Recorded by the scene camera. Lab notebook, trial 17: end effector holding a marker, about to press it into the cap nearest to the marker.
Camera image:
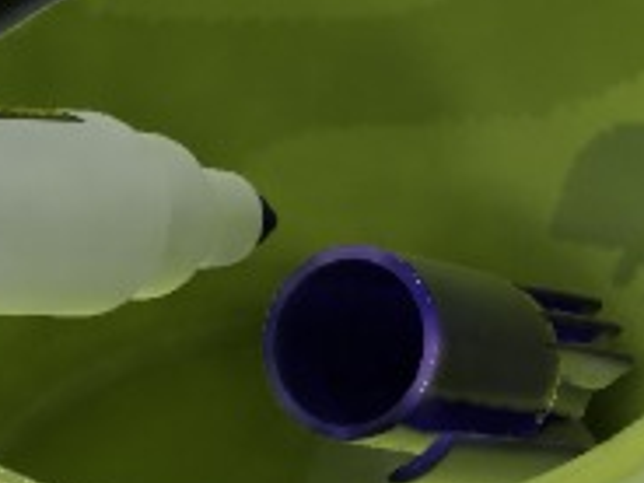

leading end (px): (269, 220)
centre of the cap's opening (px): (348, 342)
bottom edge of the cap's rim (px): (331, 424)
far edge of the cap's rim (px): (275, 326)
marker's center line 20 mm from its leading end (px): (139, 215)
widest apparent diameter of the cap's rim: 167 px
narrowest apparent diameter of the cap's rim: 148 px
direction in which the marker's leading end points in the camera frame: [0.48, 0.03, 0.88]
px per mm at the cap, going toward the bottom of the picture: 12.7
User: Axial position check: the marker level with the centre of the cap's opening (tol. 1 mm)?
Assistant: no
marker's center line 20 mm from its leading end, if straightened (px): (148, 194)
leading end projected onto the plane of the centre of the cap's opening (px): (372, 243)
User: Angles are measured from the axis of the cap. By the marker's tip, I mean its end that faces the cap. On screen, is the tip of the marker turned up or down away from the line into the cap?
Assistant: up
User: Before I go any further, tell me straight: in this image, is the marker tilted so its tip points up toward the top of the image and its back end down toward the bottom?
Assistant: Yes
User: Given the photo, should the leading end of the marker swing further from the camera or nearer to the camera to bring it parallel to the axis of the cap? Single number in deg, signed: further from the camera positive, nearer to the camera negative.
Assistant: +1
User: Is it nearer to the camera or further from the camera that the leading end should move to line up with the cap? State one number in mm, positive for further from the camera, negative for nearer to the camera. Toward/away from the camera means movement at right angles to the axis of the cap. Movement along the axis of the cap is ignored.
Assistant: 0
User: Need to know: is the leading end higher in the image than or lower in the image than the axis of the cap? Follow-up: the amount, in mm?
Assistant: 8 mm higher
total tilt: 5°
